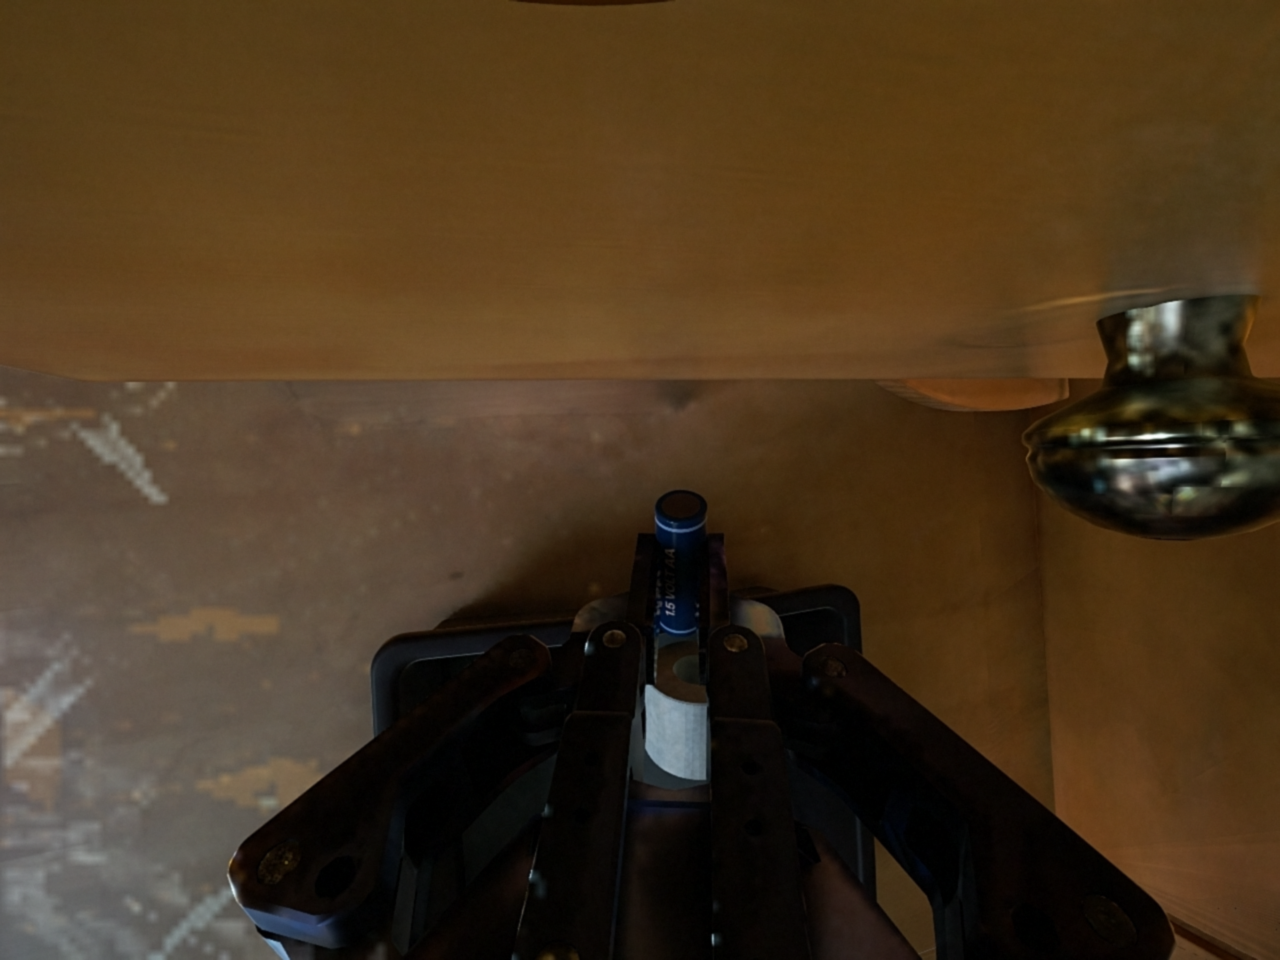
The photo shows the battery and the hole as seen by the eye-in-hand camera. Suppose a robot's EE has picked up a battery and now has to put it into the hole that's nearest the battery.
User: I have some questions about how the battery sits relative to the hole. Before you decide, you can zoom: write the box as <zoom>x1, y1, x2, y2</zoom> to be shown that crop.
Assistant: <zoom>500, 420, 850, 770</zoom>
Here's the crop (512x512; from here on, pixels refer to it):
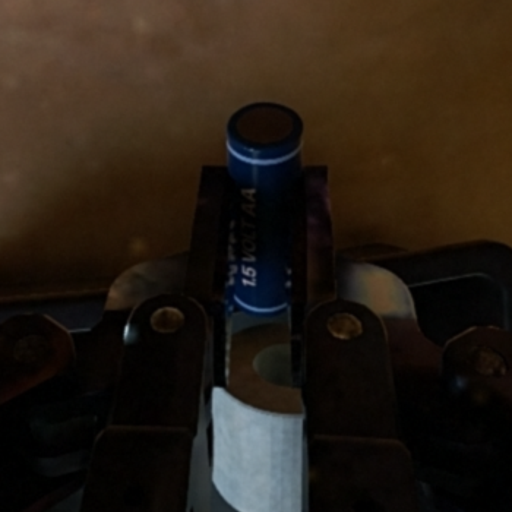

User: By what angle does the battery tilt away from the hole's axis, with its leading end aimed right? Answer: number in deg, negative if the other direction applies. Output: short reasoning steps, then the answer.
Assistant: Leading end at (263, 295)
30 mm back along its center line: (262, 194)
If it were straight, that would be at (265, 167)
The difference has a component of 1.3 px left
At about 4.94 px/mm, that's 1.3 / 4.94 = 0.3 mm
Its rear end leans asin(0.3 / 30) = 1° that way, so its leading end points right
So: 1

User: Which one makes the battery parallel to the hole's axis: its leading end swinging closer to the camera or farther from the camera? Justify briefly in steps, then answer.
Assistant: If it were straight, the battery would be seen about 60° from end-on
It's seen about 40° from end-on
Its rear end leans 60 - 40 = 20° closer to the camera, so its leading end points farther from the camera
So: Closer

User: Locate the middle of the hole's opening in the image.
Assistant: (287, 364)

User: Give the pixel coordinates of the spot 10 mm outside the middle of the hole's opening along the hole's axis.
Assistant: (288, 325)

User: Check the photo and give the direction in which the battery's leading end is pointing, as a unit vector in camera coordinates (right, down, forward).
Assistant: [0.05, 0.81, 0.58]

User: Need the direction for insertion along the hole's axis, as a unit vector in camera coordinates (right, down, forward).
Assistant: [0.01, 0.96, 0.27]

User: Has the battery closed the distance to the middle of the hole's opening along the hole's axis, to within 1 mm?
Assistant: No

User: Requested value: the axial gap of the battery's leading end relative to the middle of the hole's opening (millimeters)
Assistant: 17.2

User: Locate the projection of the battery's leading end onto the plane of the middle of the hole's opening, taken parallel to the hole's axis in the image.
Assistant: (262, 363)
